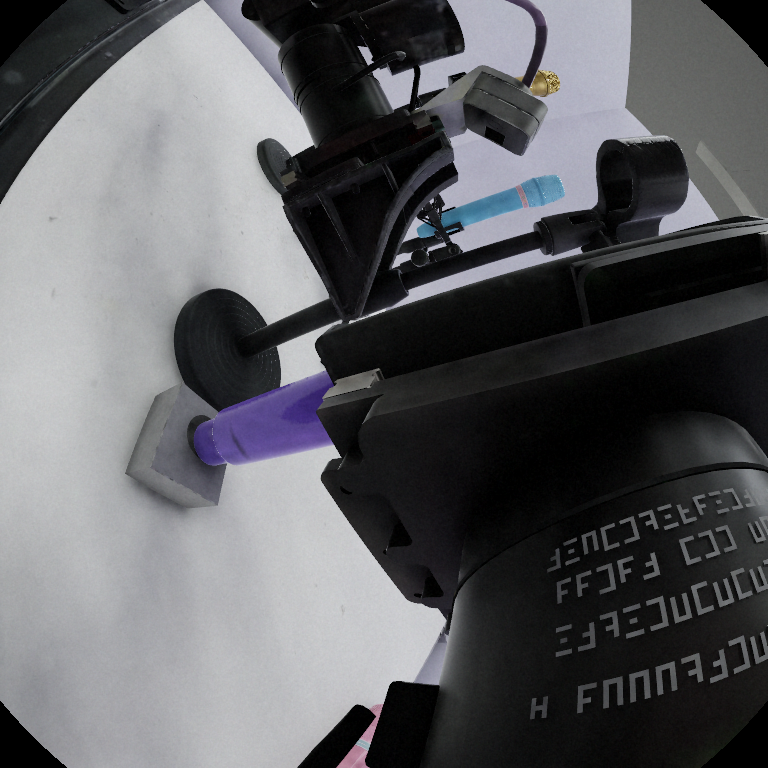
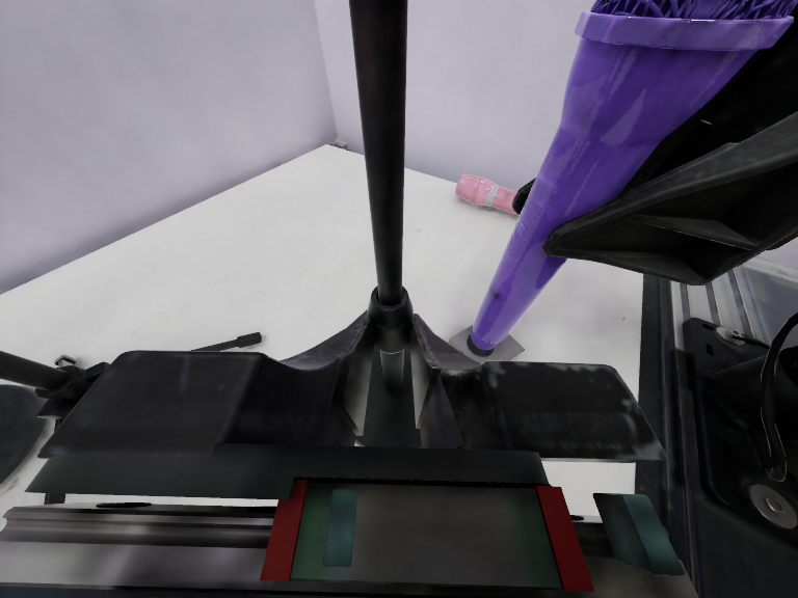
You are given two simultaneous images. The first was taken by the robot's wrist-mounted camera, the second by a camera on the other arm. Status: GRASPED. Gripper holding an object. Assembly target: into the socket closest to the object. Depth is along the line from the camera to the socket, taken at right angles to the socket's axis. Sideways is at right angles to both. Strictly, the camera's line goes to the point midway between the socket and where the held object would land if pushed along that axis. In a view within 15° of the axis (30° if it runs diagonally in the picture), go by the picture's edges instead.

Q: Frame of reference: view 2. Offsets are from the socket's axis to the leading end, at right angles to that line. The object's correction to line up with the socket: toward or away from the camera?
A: Toward
